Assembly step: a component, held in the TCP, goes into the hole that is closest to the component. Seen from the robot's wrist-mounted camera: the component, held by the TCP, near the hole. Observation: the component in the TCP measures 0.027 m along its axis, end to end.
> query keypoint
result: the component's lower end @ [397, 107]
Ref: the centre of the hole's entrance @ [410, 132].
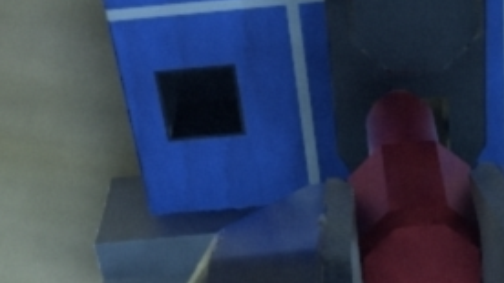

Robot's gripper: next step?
Shift the component 1 mm right and 4 mm away from the camera. Then guide it straight in.
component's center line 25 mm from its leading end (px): [420, 258]
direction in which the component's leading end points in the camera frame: [-0.03, -0.57, 0.82]
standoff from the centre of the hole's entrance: 1 mm
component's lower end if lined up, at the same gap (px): [411, 138]
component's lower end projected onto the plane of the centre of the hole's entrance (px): [397, 101]
